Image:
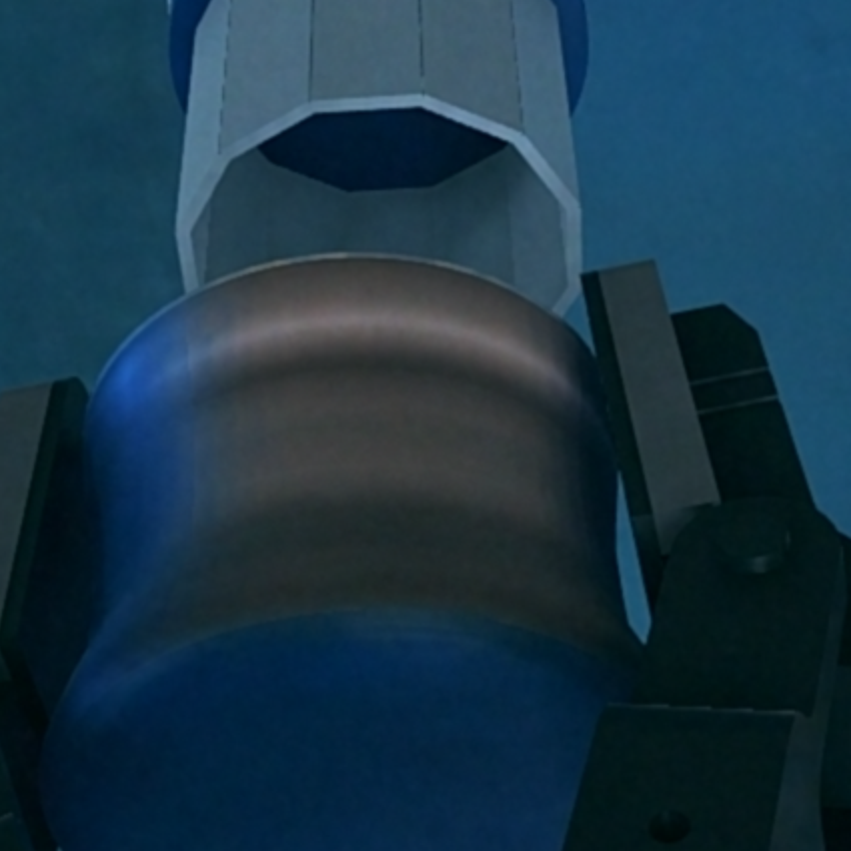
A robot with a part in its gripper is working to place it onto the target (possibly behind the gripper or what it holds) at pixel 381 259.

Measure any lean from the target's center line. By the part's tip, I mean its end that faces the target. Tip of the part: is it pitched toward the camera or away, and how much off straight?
Toward, 4°
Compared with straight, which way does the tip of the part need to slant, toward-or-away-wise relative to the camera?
Away from the camera
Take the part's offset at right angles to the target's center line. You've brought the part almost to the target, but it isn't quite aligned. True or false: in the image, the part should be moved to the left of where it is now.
False
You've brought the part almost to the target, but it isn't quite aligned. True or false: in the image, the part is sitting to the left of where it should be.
True
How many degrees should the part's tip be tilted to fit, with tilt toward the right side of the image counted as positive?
2°
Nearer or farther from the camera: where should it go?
farther
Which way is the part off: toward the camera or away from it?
Toward the camera, 1.9 mm.
